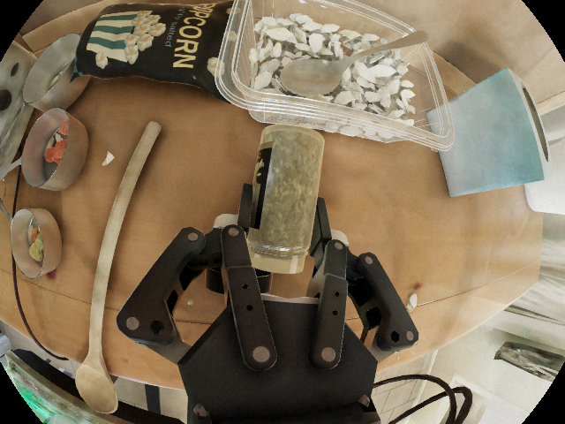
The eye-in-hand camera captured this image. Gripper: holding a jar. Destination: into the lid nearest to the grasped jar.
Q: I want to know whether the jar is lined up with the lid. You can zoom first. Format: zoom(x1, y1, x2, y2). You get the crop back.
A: zoom(180, 80, 420, 320)
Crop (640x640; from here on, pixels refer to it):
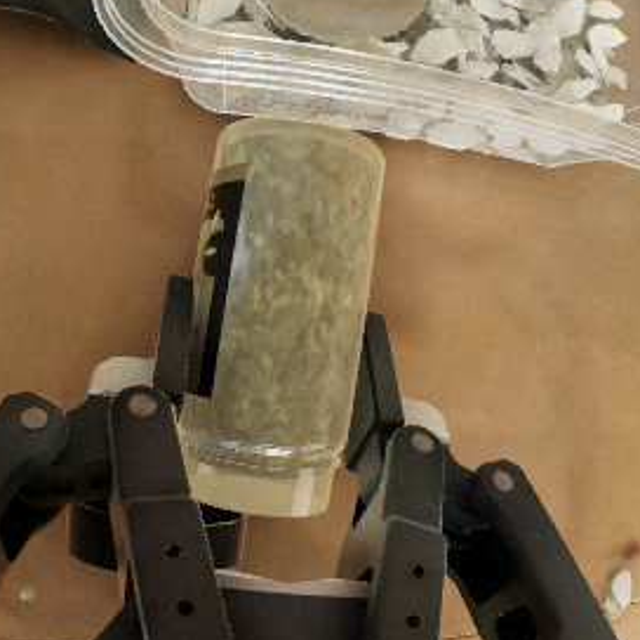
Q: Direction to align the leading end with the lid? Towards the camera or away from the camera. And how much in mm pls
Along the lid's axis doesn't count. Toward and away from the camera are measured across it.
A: Hard to tell from this view: somewhere between 3.0 mm towards and 10.0 mm away. A closer look or another angle would help.
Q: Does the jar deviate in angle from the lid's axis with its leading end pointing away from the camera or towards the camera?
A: away
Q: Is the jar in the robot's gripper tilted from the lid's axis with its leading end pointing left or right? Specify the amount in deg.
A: 1° left
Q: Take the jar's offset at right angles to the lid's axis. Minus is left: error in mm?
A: 22.1 mm
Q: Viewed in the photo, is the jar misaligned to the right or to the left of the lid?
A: Right
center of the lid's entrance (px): (158, 503)
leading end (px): (250, 493)
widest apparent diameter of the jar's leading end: 156 px
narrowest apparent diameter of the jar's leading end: 36 px
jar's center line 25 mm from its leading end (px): (265, 391)
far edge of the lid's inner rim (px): (165, 490)
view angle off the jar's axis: 77°
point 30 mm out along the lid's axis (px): (171, 383)
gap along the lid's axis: 5.9 mm
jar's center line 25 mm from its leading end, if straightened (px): (262, 391)
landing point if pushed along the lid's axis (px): (247, 517)
